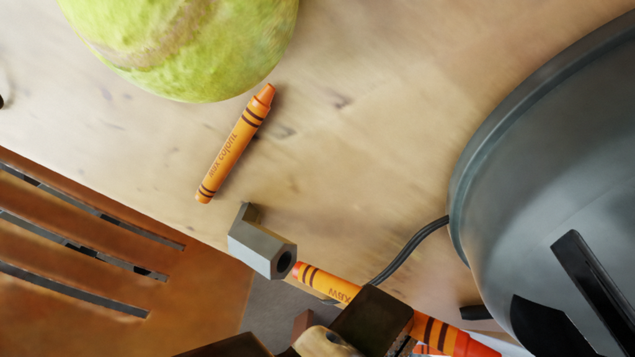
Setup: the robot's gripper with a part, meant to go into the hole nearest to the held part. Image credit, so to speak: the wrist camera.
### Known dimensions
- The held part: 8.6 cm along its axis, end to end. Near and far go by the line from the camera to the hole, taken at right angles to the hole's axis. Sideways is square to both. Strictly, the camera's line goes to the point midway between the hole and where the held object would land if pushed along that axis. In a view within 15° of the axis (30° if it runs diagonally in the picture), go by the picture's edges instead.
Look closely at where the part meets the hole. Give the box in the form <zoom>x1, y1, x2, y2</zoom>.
<zoom>260, 210, 360, 310</zoom>
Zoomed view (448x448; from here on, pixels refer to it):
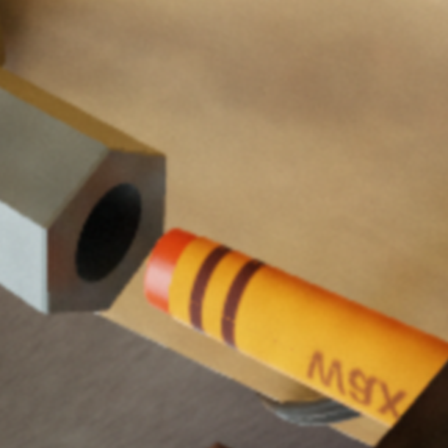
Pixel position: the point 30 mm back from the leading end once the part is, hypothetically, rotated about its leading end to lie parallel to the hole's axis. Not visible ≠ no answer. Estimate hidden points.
(390, 402)
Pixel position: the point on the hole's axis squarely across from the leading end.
(165, 266)
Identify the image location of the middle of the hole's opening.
(109, 232)
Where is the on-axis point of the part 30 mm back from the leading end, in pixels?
(385, 368)
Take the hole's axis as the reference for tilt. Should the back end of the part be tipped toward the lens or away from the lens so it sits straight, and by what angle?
Away from the lens, 8°
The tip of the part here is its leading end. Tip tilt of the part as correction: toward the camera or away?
As correction, the tip should be tilted 8° toward the camera.
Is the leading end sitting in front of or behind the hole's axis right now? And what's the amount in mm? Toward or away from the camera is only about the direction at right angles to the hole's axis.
In front, 0.6 mm
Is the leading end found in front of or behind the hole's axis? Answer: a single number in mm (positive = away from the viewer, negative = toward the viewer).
-0.6
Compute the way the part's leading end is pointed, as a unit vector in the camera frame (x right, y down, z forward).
[-0.75, -0.12, 0.64]
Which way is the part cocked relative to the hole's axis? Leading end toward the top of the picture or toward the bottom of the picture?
Down
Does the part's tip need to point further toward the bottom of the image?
No
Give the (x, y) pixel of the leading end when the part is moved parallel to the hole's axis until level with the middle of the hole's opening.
(106, 231)
